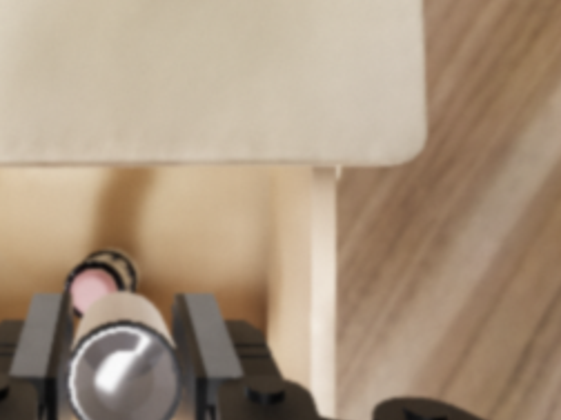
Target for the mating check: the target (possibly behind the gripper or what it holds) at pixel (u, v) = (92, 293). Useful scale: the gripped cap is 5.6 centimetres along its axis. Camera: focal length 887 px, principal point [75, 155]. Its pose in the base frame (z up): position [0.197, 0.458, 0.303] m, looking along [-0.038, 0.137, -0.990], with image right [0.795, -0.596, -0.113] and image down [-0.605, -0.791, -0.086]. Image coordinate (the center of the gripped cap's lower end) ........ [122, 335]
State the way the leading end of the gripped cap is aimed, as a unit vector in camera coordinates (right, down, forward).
[0.05, 0.08, 1.00]

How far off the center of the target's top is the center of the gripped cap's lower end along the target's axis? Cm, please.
Unclear when looking along the axis: about 2.60 to 4.90 cm. A side view would settle it.

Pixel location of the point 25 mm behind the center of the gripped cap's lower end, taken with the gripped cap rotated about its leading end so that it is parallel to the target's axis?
[113, 351]

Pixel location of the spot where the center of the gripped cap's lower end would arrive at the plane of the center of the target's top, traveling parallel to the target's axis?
[129, 321]

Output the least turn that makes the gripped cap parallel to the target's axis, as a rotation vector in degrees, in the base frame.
[-3, -3, 0]

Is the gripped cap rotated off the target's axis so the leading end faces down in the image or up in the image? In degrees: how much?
0 degrees

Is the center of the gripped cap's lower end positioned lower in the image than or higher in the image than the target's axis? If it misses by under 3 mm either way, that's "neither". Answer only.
lower

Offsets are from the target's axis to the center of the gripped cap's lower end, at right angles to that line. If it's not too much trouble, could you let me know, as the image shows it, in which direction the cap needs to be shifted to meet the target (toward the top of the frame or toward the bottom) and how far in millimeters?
Toward the top of the frame, 6.7 mm

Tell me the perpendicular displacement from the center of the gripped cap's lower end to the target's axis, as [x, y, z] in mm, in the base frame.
[-3.4, 11.0, 0.0]

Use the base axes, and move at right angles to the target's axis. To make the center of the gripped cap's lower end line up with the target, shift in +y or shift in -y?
+y

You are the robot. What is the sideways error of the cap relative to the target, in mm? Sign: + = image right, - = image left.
+9.3 mm

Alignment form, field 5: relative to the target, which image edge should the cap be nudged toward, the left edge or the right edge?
Left edge

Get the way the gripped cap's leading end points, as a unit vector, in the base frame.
[-0.05, 0.05, -1.00]

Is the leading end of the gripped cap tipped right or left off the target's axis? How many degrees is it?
left, 4 degrees

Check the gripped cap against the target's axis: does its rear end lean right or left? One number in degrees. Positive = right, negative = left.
4

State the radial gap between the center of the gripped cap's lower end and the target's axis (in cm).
1.15 cm
